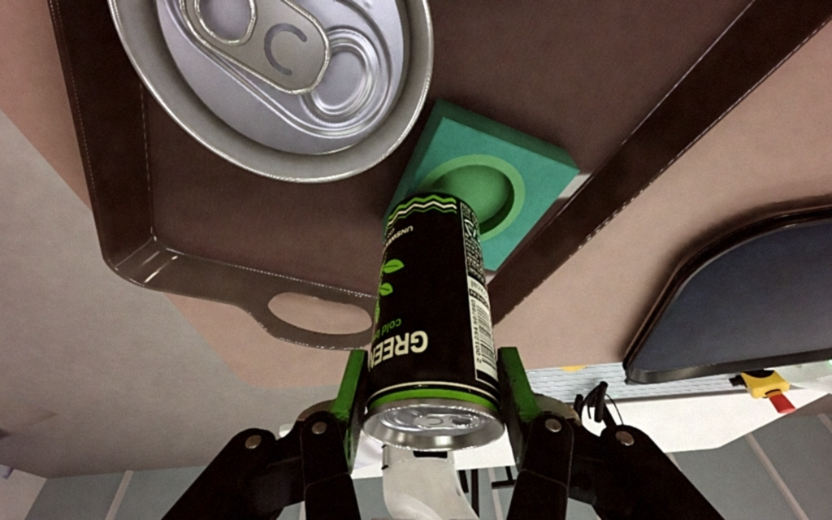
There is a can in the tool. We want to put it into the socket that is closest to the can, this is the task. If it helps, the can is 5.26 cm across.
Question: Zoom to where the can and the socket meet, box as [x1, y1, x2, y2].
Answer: [250, 30, 730, 510]
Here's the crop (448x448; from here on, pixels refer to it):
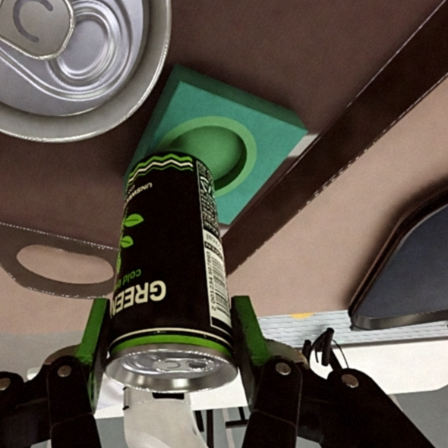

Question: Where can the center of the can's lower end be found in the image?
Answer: (170, 175)

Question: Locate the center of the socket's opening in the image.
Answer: (203, 163)

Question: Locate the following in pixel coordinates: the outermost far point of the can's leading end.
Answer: (176, 199)

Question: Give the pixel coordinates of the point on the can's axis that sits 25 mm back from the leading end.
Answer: (170, 203)

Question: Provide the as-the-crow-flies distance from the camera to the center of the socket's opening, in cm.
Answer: 21.6 cm

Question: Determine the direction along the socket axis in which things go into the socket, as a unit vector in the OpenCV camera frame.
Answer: [-0.07, -0.73, 0.68]

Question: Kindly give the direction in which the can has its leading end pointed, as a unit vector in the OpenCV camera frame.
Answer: [0.03, -0.74, 0.67]

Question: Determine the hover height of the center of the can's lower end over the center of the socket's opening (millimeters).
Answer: 4.8

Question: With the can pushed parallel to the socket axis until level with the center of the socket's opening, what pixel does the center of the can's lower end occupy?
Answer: (169, 170)

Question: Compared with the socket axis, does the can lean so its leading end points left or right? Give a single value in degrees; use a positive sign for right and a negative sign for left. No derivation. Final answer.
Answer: 6

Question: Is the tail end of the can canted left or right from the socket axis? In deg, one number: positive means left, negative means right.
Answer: 6

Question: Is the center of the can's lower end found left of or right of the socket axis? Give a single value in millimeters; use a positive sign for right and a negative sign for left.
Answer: -22.6

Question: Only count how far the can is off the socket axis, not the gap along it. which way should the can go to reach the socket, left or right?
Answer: right
